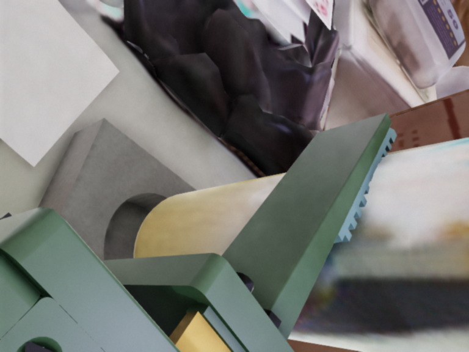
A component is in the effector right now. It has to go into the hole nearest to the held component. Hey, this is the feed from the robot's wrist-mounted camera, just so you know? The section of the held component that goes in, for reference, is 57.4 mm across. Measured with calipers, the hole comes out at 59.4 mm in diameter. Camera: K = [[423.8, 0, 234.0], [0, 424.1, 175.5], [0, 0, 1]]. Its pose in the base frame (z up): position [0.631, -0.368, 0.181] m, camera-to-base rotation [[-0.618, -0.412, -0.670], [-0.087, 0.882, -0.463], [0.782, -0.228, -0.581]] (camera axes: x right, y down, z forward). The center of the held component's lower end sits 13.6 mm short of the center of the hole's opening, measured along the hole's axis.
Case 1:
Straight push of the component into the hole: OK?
No. Tilt the component's tail end 6 degrees up in the image and 9 degrees away from the camera, pivoting on its leading end. Move the component 3.1 mm up in the image and 4.6 mm towards the camera. Then guide it straight in.

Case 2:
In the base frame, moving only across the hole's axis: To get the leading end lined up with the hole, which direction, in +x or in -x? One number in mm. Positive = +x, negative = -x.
5.5

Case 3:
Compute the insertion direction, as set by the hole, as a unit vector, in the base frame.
[0.00, 0.00, -1.00]

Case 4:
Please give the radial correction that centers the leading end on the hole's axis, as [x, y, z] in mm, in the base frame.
[5.5, -1.0, 0.0]
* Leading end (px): [184, 255]
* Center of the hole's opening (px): [156, 253]
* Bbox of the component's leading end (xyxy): [131, 196, 228, 316]
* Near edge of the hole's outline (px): [104, 262]
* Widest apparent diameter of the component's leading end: 120 px
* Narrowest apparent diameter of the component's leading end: 96 px
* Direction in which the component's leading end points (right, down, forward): [-0.69, 0.13, 0.72]
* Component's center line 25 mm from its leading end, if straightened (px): [225, 248]
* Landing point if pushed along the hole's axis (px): [164, 258]
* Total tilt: 11 degrees
